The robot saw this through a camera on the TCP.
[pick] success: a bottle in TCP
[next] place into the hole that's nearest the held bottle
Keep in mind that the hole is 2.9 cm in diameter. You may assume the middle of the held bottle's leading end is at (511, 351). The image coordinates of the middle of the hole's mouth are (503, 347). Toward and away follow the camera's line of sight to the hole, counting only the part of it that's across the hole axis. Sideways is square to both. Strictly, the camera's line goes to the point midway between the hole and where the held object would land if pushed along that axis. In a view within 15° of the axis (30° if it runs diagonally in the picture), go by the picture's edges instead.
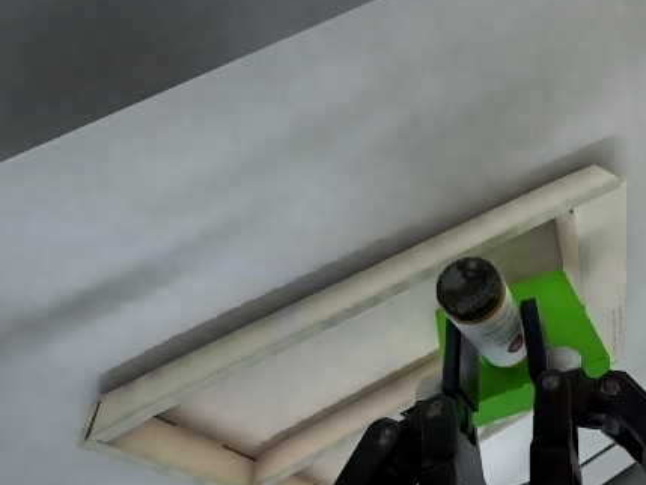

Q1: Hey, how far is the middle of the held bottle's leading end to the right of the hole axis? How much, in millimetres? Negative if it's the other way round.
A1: 3.2

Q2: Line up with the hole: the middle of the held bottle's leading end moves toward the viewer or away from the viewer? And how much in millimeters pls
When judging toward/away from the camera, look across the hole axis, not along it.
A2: away, 10.9 mm

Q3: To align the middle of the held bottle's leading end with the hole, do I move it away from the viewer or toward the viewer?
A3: away

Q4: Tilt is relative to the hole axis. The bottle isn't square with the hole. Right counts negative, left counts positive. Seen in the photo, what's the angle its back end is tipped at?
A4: 5°

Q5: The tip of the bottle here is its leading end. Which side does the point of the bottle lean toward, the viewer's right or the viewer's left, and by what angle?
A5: The viewer's right, 5°

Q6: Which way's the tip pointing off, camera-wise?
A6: Away from the camera.

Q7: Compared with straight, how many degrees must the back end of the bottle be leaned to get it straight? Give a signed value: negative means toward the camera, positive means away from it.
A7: +16°

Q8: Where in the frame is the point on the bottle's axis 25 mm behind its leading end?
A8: (499, 333)

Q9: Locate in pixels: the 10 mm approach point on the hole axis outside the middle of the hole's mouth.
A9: (498, 336)

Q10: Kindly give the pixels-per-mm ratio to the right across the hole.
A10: 1.8

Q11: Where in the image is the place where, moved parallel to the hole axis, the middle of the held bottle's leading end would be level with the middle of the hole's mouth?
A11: (514, 359)
